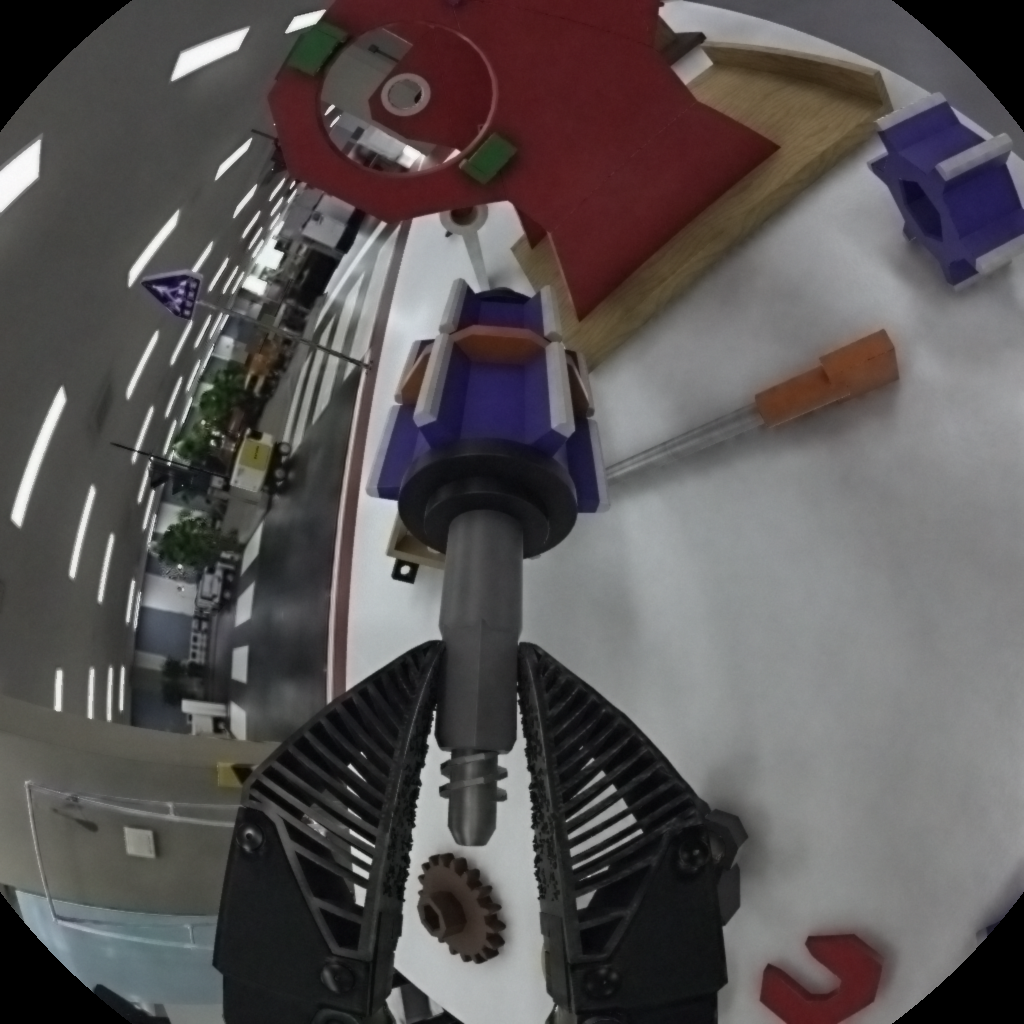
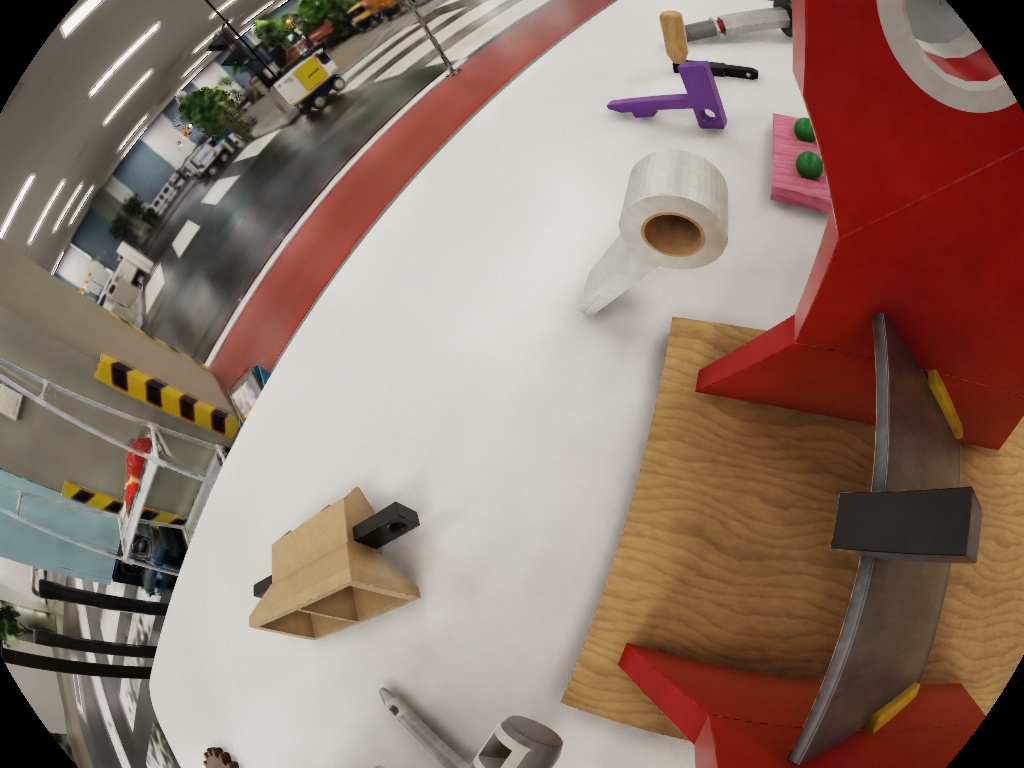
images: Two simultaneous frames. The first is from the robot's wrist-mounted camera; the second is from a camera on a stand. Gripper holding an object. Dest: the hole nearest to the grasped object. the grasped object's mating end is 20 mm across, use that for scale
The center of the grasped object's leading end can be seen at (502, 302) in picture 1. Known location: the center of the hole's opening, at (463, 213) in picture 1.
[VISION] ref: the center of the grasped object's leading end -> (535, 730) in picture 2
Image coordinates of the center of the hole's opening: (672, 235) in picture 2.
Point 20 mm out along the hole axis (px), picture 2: (666, 280)
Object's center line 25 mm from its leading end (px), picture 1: (500, 325)
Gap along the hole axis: 159.8 mm

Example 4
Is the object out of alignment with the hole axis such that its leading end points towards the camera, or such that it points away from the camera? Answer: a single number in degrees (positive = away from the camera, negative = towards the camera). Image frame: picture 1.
7

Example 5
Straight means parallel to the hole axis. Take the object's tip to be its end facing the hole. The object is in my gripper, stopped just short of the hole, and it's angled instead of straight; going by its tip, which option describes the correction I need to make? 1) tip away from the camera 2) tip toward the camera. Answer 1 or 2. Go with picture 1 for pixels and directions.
2

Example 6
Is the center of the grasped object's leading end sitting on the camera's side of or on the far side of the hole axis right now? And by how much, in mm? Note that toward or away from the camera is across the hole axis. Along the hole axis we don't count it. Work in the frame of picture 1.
0.7 mm to the camera's side
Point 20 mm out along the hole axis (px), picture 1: (467, 220)
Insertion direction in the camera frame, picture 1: [-0.21, -0.81, 0.54]
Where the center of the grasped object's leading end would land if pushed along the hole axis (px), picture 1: (463, 213)
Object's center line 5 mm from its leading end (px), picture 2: (527, 743)
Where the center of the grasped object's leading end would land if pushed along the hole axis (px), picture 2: (673, 234)

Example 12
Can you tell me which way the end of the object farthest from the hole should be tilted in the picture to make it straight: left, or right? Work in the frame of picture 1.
Right
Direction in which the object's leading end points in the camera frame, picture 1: [0.02, -0.80, 0.60]

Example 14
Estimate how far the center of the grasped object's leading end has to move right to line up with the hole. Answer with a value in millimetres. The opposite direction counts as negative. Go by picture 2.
-0.1
